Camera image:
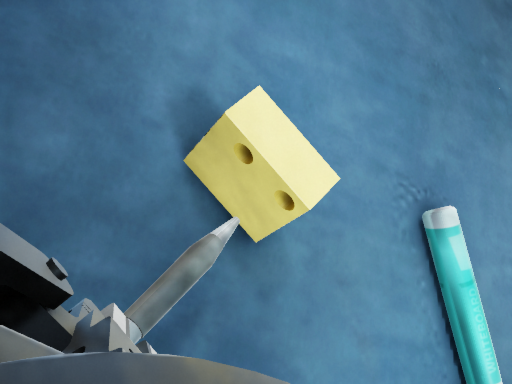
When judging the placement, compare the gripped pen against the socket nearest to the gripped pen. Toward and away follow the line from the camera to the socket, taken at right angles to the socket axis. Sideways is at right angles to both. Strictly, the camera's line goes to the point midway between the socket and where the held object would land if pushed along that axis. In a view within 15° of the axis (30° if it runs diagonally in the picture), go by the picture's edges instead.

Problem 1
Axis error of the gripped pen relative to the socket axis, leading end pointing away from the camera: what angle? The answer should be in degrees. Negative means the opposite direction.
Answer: 6

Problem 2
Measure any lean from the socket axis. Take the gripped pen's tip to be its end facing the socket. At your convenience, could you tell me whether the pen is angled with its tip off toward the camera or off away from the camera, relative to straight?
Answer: Away
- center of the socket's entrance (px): [284, 200]
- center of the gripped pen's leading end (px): [236, 219]
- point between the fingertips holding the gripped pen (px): [106, 360]
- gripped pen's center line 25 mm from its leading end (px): [193, 263]
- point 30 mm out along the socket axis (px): [234, 249]
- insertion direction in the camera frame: [0.61, -0.57, 0.54]
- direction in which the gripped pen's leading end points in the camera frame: [0.55, -0.55, 0.63]
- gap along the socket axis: 22.2 mm
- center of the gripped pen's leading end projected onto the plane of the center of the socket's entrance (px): [274, 184]
